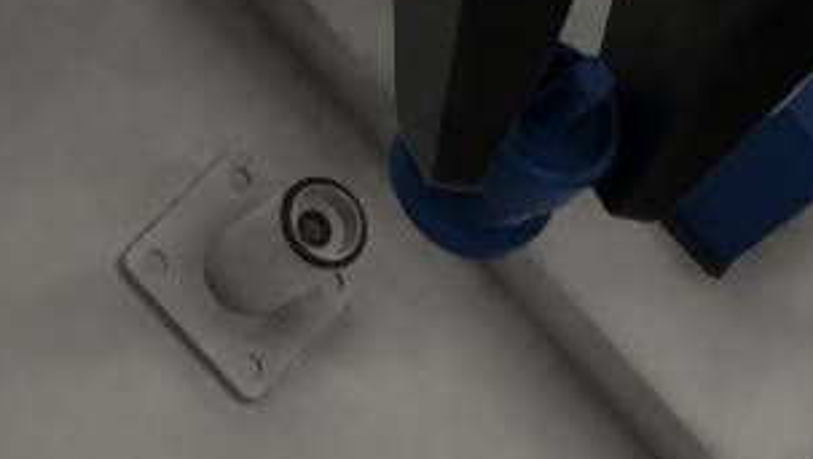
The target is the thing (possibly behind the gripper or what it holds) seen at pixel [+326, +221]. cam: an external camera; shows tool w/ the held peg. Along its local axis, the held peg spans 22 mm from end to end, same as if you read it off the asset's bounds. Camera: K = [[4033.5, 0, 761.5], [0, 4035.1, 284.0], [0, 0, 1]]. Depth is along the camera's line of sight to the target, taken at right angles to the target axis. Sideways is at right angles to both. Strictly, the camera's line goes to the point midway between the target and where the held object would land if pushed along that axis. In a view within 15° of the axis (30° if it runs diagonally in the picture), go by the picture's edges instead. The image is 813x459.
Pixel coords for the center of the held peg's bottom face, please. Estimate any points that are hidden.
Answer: [465, 180]

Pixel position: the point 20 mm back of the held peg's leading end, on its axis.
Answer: [583, 85]

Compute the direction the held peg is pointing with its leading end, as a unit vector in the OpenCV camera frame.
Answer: [-0.51, 0.35, 0.79]

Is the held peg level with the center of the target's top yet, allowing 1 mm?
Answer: no

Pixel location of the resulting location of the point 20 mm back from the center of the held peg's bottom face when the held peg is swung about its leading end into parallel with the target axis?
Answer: [594, 102]

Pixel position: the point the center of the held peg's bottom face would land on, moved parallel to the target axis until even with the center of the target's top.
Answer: [321, 267]

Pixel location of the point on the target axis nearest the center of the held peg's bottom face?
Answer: [470, 131]

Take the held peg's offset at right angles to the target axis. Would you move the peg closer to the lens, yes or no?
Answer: No

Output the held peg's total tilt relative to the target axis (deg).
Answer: 5 degrees
